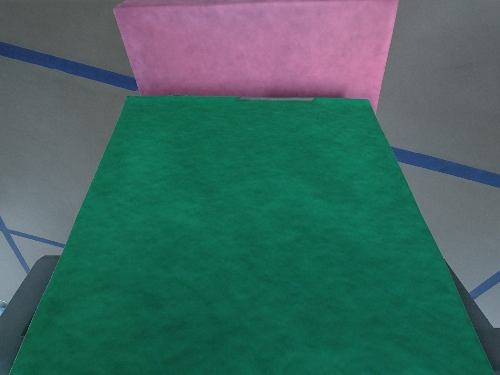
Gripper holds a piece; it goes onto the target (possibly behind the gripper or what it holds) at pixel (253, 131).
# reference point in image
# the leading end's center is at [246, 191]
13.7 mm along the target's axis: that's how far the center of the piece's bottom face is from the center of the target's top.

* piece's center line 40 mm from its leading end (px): [257, 373]
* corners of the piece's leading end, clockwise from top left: [123, 94], [373, 97], [321, 249], [163, 252]
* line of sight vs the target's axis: 35.8°
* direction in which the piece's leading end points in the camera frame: [-0.05, -0.72, 0.69]
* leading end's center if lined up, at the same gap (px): [242, 165]
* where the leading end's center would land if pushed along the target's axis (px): [256, 156]
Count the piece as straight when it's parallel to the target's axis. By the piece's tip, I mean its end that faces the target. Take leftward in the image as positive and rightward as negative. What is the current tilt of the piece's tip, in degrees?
13.9°
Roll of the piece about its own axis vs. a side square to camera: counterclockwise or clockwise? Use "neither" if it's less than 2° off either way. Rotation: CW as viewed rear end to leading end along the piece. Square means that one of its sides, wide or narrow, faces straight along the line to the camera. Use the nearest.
clockwise
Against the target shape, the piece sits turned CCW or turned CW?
CW
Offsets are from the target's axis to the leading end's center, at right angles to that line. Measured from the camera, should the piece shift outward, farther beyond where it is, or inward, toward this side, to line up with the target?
Inward
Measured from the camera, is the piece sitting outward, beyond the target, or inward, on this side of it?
Outward
